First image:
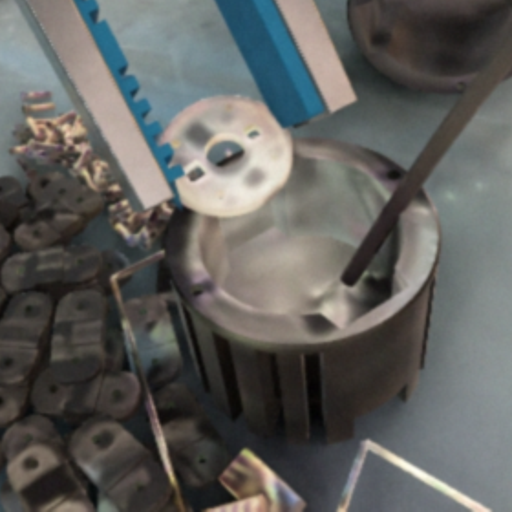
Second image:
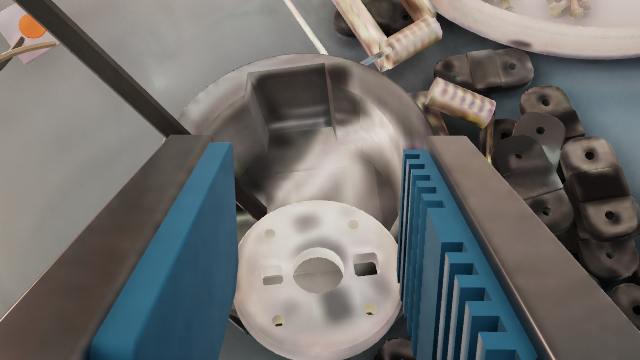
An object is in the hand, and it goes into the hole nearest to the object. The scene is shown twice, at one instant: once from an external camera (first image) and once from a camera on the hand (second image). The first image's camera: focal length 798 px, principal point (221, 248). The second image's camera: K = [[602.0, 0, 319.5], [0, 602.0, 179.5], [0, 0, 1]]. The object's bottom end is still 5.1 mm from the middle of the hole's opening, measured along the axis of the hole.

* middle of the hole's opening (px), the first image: (299, 229)
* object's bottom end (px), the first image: (226, 157)
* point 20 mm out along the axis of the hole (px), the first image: (293, 151)
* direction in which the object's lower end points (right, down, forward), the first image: [0.08, 0.42, 0.91]
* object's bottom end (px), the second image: (317, 279)
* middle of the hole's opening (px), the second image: (294, 174)
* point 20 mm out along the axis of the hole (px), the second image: (276, 116)
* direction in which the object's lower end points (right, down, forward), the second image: [0.00, 0.62, 0.79]
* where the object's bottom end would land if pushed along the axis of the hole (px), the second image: (320, 287)
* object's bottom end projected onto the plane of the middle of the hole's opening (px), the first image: (229, 176)
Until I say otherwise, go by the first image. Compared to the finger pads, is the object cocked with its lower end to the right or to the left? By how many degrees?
Hard to tell from this view: somewhere between 20° left and 11° right. I'd look again from closer, or from another side.
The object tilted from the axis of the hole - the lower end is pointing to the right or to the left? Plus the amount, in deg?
1° left
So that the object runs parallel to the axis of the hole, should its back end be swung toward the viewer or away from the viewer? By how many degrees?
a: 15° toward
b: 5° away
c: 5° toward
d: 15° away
d
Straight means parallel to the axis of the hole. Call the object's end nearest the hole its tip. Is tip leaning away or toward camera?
away
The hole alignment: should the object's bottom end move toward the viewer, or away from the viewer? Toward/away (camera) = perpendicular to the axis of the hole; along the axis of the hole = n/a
toward
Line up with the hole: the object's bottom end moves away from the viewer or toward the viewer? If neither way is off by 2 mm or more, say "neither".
toward
